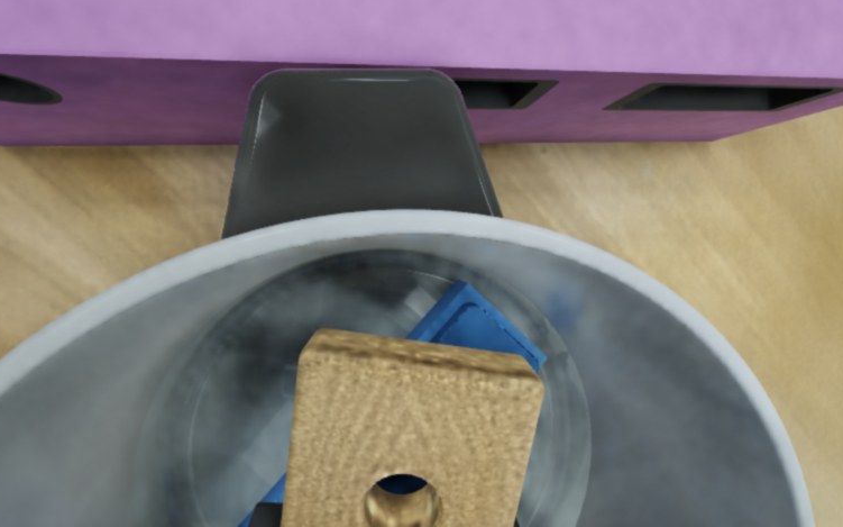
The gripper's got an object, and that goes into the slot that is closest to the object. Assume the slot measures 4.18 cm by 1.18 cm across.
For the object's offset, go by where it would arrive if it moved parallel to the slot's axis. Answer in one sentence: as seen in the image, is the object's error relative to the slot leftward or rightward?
Its error is leftward.

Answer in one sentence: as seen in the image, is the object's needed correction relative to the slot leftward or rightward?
Its needed correction is rightward.

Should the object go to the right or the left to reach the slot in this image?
The right

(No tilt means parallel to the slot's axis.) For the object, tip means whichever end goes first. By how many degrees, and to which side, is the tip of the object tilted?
12° to the right

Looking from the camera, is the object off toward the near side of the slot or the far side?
Near side

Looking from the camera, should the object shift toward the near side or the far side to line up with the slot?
Far side

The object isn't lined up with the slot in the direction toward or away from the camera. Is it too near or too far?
Too near

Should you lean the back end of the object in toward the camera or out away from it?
toward

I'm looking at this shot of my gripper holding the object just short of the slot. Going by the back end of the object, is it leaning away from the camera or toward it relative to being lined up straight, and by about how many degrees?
Away from the camera, 5°
